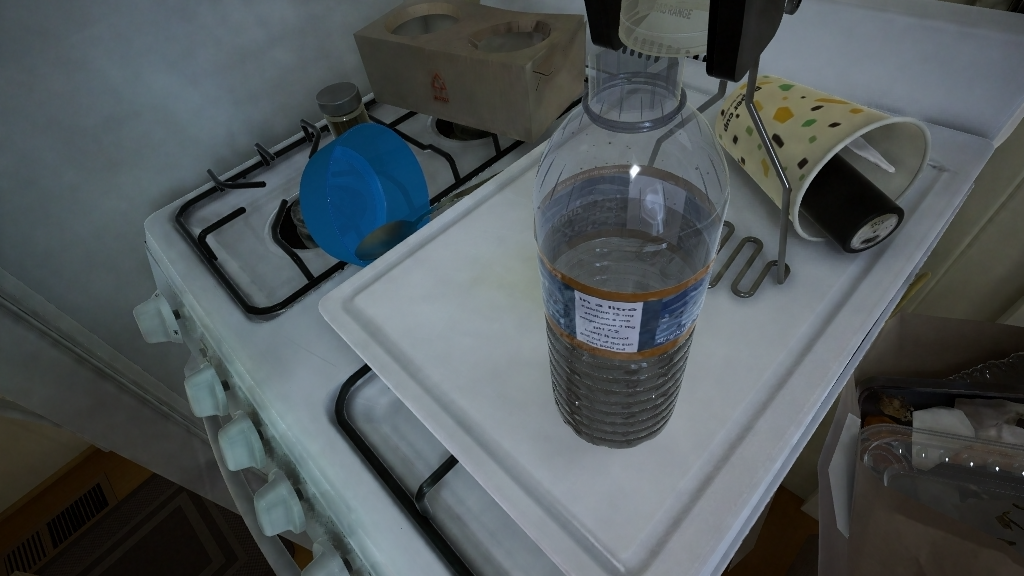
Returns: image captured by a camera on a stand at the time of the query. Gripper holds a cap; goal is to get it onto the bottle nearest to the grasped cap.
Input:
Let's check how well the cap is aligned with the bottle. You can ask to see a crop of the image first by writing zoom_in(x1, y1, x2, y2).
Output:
zoom_in(510, 0, 790, 280)
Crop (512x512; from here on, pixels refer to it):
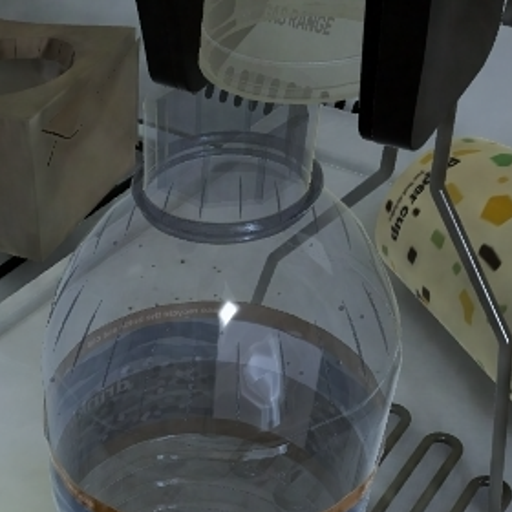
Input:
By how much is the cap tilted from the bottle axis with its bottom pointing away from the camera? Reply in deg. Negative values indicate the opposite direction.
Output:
0
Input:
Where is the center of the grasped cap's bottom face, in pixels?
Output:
x=303, y=55
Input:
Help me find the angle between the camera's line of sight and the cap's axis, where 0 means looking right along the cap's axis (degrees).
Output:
67
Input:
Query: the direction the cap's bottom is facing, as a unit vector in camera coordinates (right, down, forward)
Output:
[0.12, 0.63, 0.76]
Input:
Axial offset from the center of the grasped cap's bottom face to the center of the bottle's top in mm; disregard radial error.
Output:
6.9 mm
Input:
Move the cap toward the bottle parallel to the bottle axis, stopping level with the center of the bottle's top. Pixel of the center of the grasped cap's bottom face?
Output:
x=297, y=106
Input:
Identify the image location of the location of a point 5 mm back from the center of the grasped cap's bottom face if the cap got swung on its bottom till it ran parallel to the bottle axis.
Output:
x=308, y=15
